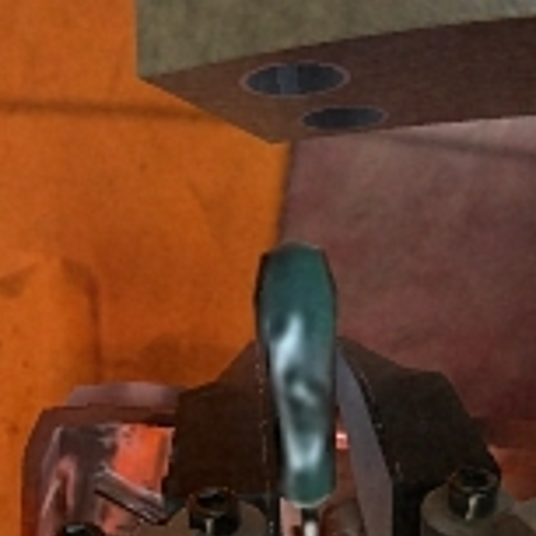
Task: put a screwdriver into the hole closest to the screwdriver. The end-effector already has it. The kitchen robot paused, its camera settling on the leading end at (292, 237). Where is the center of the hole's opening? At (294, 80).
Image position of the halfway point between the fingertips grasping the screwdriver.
(297, 350)
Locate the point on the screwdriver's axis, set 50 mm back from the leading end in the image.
(308, 511)
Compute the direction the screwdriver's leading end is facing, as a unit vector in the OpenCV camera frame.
[-0.07, -0.99, -0.15]
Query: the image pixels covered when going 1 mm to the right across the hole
5.7
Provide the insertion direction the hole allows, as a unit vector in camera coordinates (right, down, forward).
[-0.05, -1.00, -0.07]
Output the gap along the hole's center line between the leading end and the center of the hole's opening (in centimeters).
2.75 cm
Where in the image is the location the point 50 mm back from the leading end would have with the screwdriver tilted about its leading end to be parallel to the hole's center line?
(305, 518)
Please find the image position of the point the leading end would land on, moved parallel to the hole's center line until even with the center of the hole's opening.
(283, 87)
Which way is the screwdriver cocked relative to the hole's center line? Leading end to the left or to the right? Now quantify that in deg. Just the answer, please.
Left, 1°
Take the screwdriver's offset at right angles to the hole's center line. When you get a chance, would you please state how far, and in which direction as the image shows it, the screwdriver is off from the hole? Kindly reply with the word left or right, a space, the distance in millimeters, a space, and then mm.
left 2.1 mm
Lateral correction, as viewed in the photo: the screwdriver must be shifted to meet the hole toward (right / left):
Right
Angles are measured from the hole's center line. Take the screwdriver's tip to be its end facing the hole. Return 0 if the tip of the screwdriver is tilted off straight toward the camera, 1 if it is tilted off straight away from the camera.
0
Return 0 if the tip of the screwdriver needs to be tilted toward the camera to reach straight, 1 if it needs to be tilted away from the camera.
1
